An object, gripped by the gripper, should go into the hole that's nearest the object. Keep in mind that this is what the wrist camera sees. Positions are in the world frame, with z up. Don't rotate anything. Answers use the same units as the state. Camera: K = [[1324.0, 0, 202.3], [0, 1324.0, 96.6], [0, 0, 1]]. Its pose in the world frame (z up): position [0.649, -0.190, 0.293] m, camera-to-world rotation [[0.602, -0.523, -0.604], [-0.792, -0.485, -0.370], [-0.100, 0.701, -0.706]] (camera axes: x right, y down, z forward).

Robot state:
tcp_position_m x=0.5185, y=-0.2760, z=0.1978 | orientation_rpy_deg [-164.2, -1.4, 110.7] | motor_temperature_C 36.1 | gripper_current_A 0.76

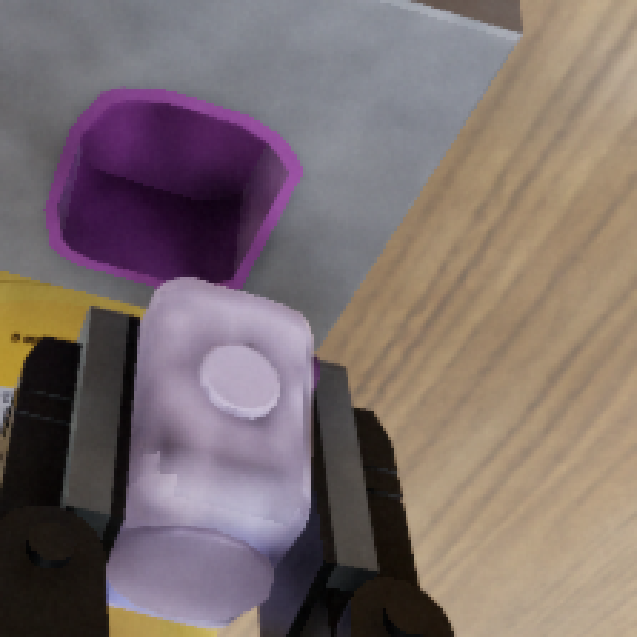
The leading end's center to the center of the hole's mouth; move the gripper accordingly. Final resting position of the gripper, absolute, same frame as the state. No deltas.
x=0.5155, y=-0.2676, z=0.1735

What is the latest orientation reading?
[-164.2, -1.4, 110.7]
